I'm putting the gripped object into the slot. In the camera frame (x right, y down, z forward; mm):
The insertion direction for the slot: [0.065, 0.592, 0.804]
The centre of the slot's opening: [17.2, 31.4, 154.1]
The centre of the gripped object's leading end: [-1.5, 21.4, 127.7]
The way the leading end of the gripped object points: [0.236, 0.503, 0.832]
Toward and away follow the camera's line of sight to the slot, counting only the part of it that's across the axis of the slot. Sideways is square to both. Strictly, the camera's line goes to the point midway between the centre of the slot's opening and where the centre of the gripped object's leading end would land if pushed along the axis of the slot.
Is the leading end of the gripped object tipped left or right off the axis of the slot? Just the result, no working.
right

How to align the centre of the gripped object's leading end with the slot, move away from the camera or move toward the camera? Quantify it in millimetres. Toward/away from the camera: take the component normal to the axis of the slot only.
away, 7.5 mm

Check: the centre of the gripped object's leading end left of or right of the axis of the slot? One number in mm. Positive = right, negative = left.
-17.0

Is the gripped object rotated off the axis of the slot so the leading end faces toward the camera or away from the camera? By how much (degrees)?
away, 5.0°
